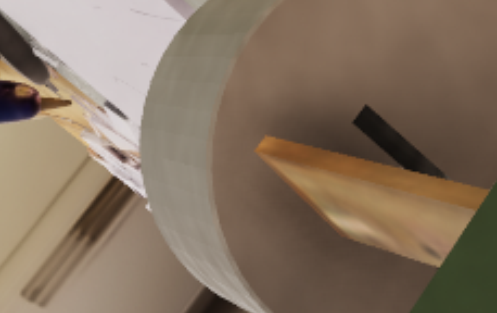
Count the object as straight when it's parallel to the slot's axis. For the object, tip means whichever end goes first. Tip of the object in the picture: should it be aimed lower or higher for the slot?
lower
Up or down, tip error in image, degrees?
Up 2°
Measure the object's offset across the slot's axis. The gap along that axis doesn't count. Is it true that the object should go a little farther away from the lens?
Yes
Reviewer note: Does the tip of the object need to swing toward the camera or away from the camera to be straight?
The tip needs to swing 19° away from the camera.
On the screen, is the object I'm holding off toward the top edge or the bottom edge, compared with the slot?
bottom
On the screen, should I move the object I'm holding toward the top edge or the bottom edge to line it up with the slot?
top
